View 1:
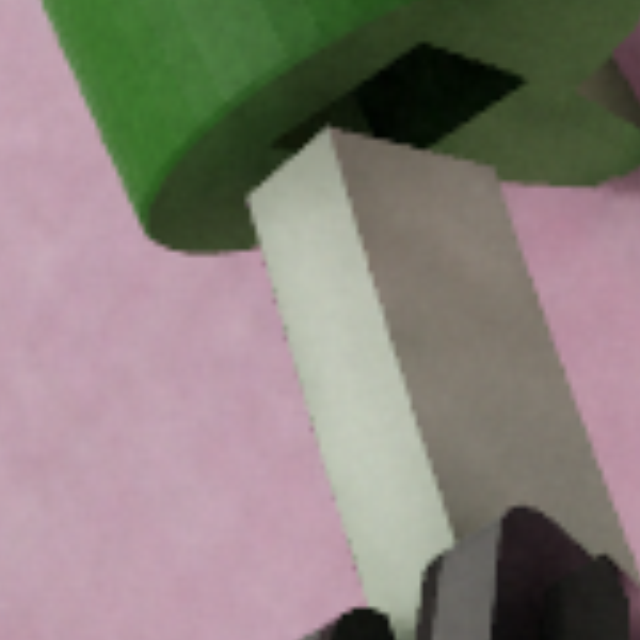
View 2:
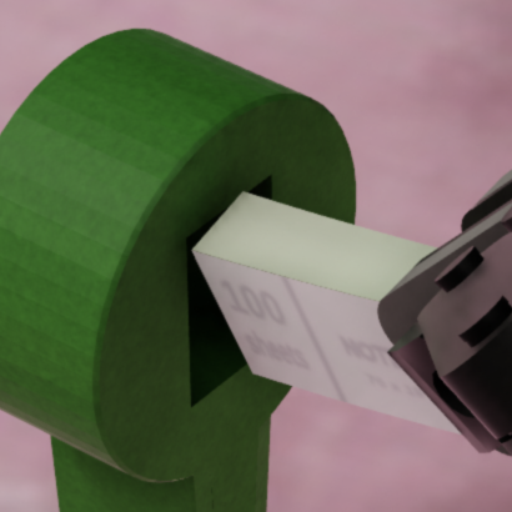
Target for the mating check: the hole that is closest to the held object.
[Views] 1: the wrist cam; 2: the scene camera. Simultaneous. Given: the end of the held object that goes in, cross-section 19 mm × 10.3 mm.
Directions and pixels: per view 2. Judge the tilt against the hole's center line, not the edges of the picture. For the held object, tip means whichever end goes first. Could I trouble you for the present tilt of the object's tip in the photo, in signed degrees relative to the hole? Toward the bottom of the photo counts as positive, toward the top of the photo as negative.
+8°
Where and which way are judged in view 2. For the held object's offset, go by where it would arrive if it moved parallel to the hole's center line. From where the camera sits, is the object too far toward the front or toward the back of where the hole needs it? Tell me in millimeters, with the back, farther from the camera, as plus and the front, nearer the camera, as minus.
-6 mm
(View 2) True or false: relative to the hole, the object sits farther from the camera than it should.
False
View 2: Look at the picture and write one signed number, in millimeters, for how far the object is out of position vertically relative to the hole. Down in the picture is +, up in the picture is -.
-2 mm
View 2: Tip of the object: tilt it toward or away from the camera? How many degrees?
Toward, 11°
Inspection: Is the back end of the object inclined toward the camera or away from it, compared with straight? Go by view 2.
The back end is inclined 11° toward the camera.
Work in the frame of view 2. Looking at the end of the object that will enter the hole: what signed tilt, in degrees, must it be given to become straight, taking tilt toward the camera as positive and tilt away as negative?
11°
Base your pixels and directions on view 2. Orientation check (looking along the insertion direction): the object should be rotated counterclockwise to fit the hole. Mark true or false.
False
